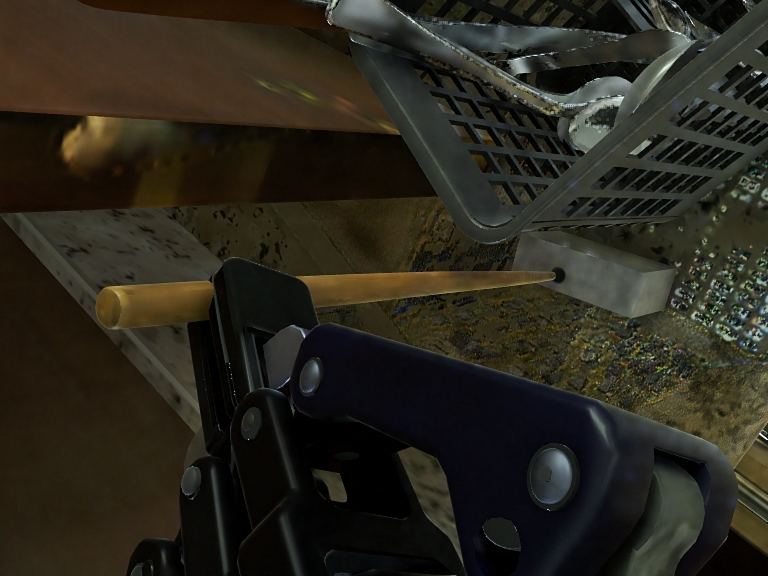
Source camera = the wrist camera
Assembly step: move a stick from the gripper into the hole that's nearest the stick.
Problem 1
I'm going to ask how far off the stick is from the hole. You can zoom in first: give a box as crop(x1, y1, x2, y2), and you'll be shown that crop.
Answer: crop(510, 200, 610, 300)
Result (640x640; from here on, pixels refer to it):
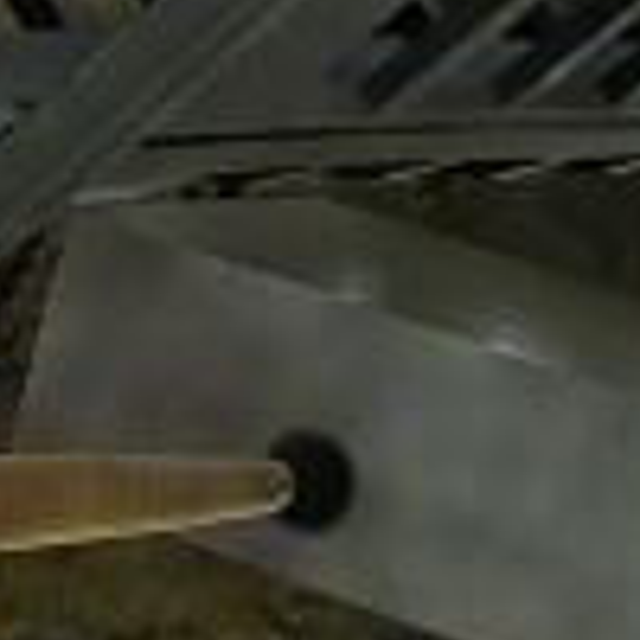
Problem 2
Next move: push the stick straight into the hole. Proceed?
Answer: Not yet. Tilt the stick's rear end 6° away from the camera, pivoting on its leading end. Shift the stick 2 mm toward the camera. Then push it straight in.
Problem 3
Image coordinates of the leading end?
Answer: (271, 484)
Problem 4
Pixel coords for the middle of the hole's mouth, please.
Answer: (308, 482)
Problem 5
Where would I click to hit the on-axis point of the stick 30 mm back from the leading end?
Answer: (97, 498)
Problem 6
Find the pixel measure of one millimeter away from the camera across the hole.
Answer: 14.0
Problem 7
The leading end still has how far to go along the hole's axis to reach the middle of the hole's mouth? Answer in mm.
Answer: 1 mm
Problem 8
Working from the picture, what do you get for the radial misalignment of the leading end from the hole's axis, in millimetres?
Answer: 2 mm
